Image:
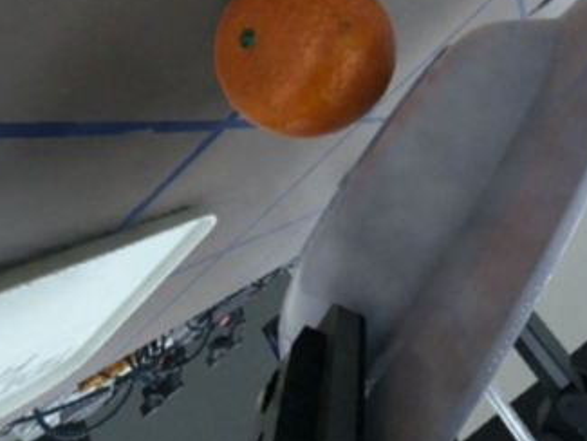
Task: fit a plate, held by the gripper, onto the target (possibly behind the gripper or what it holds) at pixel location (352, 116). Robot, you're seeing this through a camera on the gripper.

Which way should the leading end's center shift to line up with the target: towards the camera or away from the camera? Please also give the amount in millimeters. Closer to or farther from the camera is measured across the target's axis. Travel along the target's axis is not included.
Can't tell exactly from this view: probably between 10.0 mm towards and 2.0 mm away. I'd look again from closer, or from another side.
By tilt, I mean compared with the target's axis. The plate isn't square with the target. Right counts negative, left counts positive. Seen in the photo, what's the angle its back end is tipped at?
-15.4°
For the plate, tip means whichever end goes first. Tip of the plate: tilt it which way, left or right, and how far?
15.4° to the right
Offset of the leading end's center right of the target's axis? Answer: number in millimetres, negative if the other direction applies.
-0.2
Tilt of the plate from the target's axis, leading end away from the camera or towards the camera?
towards
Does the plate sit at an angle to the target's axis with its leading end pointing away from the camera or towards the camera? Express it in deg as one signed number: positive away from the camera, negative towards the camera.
-5.4
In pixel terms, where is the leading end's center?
(378,151)
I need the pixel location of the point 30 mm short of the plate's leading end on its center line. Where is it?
(441,199)
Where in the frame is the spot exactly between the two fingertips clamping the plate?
(357,384)
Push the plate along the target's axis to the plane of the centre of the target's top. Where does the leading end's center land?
(351,116)
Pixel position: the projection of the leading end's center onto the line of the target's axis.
(378,151)
